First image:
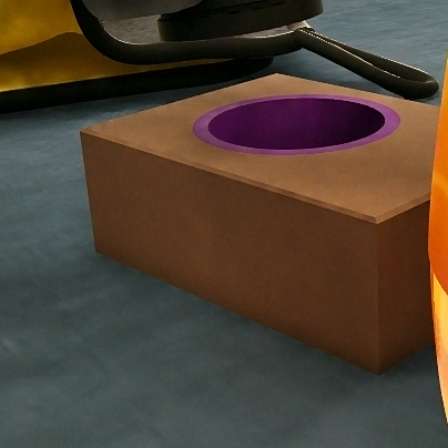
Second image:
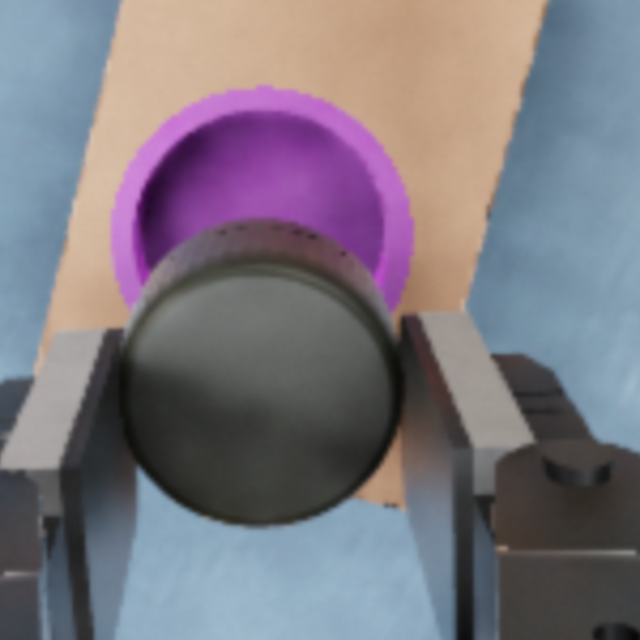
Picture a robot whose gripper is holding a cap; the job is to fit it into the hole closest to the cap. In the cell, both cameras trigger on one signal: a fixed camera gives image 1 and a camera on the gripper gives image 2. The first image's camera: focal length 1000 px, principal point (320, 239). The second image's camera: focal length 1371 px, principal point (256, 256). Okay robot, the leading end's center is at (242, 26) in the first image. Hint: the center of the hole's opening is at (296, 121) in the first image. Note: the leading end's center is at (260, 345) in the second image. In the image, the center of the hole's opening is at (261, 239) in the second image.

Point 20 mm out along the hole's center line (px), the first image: (291, 7)
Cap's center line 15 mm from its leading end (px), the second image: (258, 393)
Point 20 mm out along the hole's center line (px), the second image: (260, 258)
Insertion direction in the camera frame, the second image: [0.01, -0.11, 0.99]
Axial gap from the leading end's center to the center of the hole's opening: 16.1 mm
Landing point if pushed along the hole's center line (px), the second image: (262, 321)
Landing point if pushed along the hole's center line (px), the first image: (248, 115)

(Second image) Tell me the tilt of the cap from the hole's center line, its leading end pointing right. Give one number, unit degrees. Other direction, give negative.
0

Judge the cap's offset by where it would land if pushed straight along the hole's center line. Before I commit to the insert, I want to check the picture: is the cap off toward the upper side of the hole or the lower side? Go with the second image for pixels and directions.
It's off toward the lower side in the picture.

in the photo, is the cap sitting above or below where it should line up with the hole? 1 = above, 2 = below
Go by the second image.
2

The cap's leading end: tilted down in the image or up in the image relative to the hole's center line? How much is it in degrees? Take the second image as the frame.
Up, 8°

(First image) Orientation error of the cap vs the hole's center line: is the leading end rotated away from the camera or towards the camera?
Towards

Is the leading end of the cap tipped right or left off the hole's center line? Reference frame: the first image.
Right
